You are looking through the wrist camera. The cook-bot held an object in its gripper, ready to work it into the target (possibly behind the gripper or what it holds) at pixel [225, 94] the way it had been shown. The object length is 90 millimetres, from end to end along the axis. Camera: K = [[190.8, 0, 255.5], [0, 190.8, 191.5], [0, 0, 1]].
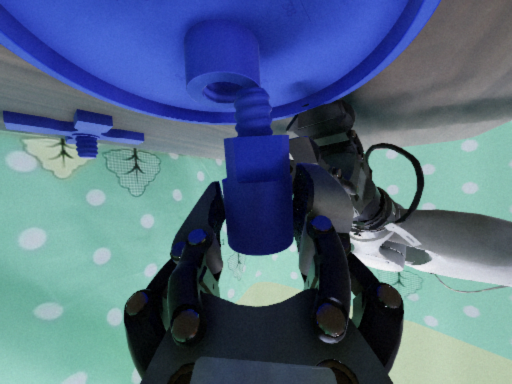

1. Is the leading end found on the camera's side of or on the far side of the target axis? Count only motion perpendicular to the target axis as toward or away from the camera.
Camera's side
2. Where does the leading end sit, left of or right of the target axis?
Right
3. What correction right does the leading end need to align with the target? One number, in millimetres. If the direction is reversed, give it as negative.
-15.5
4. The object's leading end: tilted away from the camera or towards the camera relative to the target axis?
Towards
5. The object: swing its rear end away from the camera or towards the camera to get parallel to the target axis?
Towards
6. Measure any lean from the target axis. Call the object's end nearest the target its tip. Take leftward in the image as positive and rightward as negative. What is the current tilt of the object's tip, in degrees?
2°
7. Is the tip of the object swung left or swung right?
It's swung left.
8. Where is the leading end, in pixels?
[251, 91]
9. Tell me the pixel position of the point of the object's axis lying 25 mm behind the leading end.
[254, 136]
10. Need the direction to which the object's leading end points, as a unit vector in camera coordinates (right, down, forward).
[-0.06, -0.98, -0.20]
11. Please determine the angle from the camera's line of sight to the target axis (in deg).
64
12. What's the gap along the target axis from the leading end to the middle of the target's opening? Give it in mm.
2.1 mm
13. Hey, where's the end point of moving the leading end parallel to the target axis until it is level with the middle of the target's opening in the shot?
[251, 87]
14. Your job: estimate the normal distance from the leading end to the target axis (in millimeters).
17.0
